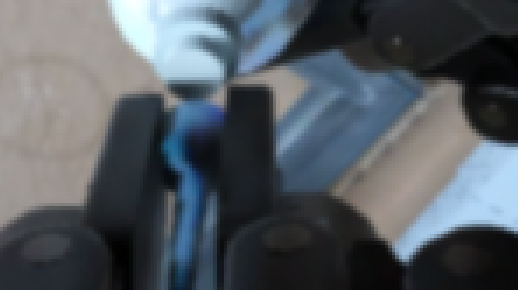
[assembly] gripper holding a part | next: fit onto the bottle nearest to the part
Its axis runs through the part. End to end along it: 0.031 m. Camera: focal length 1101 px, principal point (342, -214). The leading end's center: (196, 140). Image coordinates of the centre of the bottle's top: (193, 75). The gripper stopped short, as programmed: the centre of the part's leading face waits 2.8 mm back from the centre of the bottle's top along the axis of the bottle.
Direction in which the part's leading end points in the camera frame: [-0.05, -0.27, 0.96]
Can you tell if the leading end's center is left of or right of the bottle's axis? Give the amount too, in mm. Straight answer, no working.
Right, 1.6 mm
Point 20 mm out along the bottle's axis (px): (181, 167)
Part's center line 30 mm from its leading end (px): (177, 285)
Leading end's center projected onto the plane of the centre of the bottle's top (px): (198, 128)
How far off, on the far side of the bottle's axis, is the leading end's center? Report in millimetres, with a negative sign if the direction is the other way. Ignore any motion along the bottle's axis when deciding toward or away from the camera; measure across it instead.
9.0
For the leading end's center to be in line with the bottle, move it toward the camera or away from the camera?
Toward
